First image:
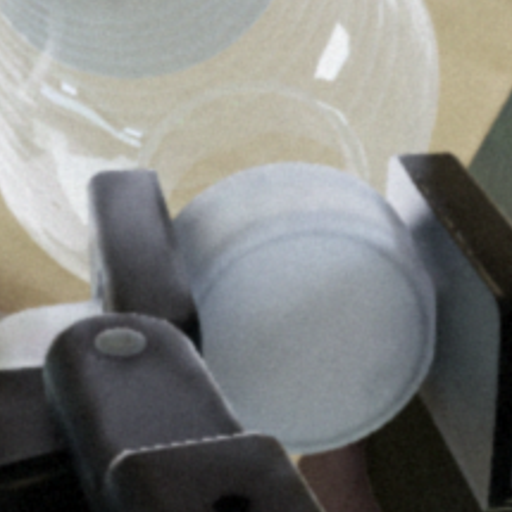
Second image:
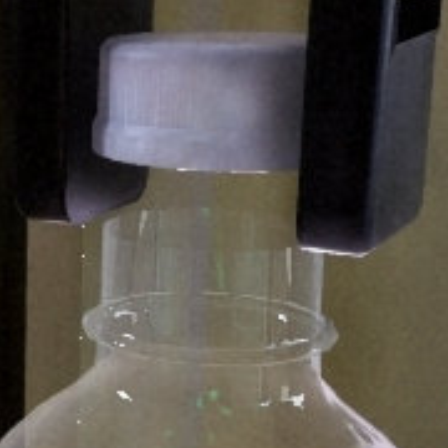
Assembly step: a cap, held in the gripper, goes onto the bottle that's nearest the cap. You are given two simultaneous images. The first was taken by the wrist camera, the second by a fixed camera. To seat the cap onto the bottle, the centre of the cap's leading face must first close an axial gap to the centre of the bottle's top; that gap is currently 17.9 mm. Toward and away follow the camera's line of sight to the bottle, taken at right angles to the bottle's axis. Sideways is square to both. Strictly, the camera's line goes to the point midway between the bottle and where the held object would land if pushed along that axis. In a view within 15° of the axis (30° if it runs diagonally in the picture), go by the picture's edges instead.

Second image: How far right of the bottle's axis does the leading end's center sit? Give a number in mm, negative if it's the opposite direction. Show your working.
Leading end at (223, 151), bottle at (208, 315)
Gap along the axis ≈ 17.9 mm
Pushed straight on, it lands at (215, 311)
Its miss has a component of 7.2 px right
Scale that way ≈ 9.23 px/mm
Offset = 7.2 / 9.23 = 0.8 mm
So: 0.8
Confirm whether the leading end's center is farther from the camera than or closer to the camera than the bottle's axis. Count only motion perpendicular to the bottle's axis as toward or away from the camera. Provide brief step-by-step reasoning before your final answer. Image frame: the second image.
The second image: leading end at (223, 151), bottle at (208, 315)
The first image: leading end at (281, 287), bottle at (251, 198)
Let g be the gap along the axis, d the offset away from the second image's camera, and s the offset to the right in the second image
s ≈ 0.8 mm
In the second image it looks 17.9 mm out along the axis: 0.97 g + 0.25 d = 17.9
In the first image it looks 9.7 mm out along the axis: 0.43 g + 0.9 d = 9.7
Solving: g = 17.9 mm, d = 2.2 mm
So: farther
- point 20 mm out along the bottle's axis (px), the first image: (285, 276)
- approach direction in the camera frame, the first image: [-0.10, -0.37, 0.92]
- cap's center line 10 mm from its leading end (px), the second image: (228, 58)
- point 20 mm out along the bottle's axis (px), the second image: (216, 135)
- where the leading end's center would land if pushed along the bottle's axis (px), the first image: (252, 216)
